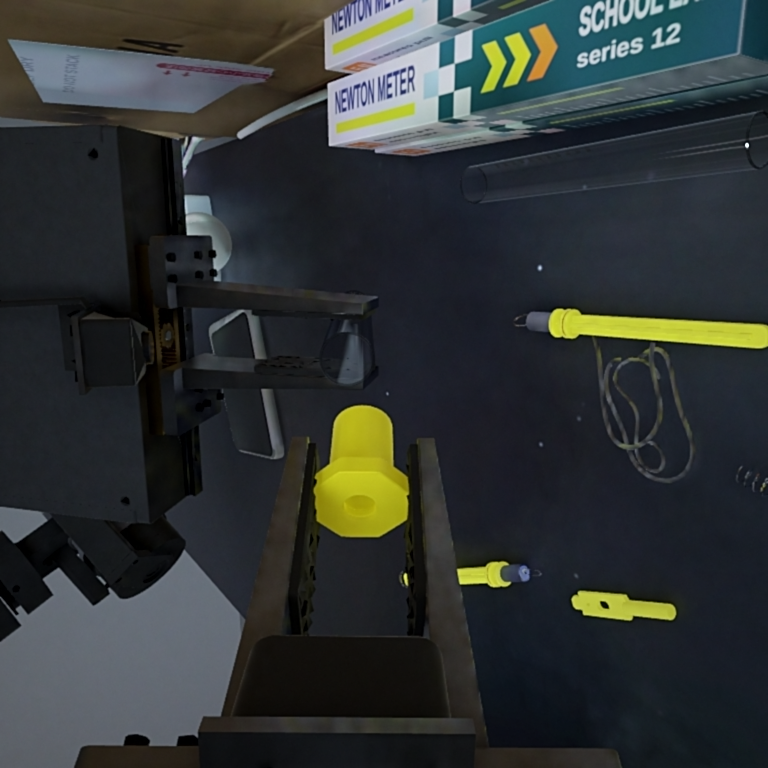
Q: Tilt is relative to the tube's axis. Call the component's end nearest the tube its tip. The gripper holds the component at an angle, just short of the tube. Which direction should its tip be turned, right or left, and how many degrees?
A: Left, 2 degrees

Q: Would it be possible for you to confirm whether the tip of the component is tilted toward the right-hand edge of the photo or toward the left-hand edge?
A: It is tilted toward the right-hand edge.

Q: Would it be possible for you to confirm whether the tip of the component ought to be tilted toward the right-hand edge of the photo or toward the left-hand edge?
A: It ought to be tilted toward the left-hand edge.

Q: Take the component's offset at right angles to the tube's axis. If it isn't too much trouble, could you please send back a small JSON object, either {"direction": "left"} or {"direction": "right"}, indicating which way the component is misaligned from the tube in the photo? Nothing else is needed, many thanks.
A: {"direction": "right"}

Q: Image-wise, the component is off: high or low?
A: Low

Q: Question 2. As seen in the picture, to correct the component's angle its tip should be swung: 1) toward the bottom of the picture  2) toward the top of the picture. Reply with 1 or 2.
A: 1

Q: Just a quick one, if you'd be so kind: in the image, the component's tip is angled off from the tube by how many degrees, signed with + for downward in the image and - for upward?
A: -24°
